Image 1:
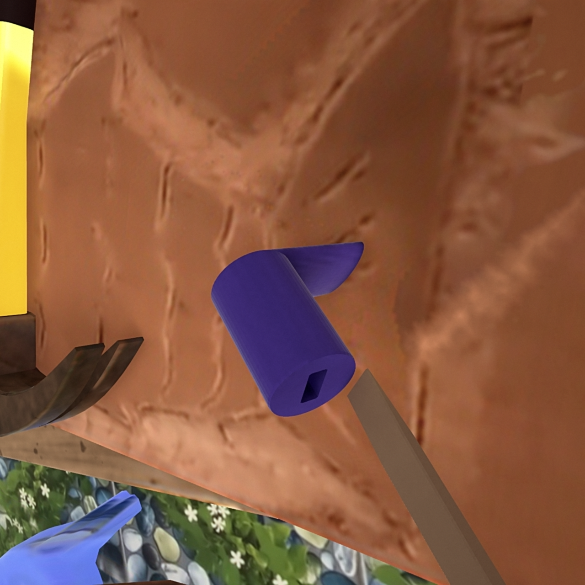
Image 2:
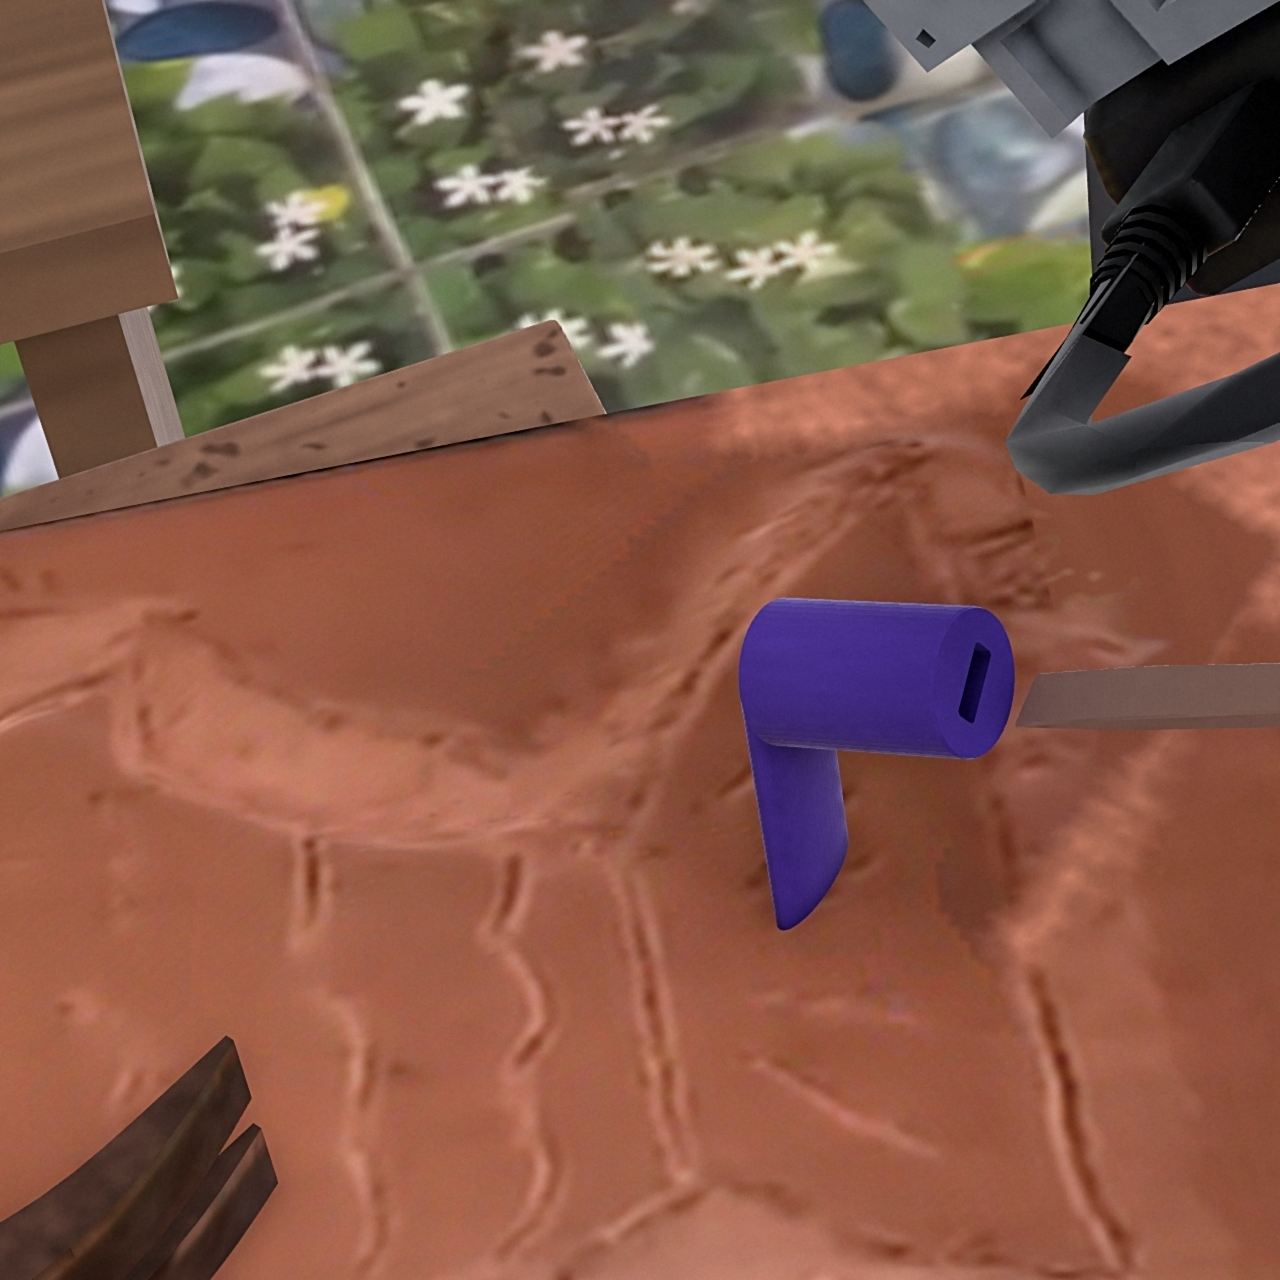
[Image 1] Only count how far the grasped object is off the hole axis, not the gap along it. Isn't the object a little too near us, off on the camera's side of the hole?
No

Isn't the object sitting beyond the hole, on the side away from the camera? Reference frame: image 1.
Yes

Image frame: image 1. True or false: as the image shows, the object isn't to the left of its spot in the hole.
True

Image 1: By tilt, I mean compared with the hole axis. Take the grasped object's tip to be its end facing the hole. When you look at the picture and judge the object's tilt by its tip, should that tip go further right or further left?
The tip should go further left.

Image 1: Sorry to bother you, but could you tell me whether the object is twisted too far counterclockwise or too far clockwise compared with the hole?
Clockwise

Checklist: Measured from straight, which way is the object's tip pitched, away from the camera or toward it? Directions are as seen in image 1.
The tip is pitched 4° away from the camera.

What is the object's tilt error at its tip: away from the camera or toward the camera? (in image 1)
The tip is off by 4° away from the camera.
